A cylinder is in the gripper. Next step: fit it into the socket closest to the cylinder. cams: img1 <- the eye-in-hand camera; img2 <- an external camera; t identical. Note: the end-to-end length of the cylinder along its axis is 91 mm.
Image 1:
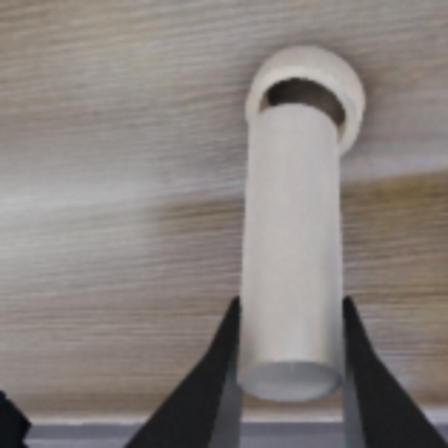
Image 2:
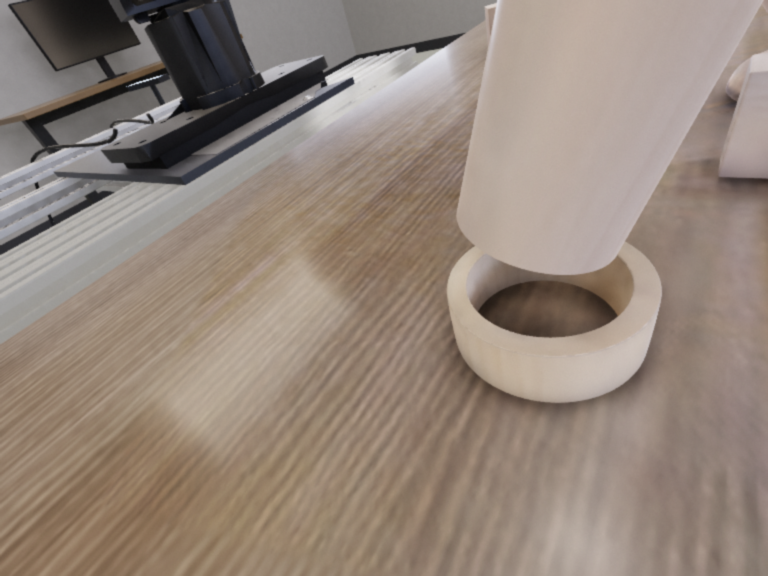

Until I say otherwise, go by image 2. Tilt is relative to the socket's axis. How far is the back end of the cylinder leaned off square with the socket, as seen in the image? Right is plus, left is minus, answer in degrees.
17.0°
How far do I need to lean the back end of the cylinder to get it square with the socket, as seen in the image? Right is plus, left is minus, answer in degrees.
-17.0°
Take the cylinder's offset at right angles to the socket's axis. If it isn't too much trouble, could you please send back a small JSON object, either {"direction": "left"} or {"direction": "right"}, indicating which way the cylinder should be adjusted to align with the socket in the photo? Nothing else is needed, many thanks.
{"direction": "right"}
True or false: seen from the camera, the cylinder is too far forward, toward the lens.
False
